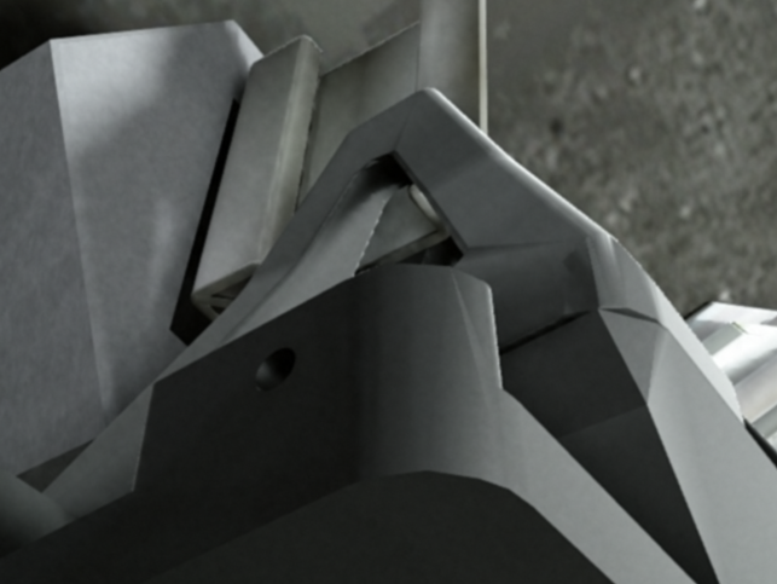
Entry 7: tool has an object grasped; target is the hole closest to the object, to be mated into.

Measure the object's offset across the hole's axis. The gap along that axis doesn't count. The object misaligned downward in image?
No
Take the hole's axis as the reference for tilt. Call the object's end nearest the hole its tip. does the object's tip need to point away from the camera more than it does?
no
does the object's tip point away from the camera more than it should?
yes
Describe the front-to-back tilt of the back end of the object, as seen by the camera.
Leaning toward the camera
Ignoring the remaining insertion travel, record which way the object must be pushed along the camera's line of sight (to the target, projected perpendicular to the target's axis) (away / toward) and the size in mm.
Toward, 4.2 mm
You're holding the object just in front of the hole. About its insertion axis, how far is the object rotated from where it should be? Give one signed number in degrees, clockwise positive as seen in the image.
-2°
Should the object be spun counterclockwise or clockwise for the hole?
Clockwise
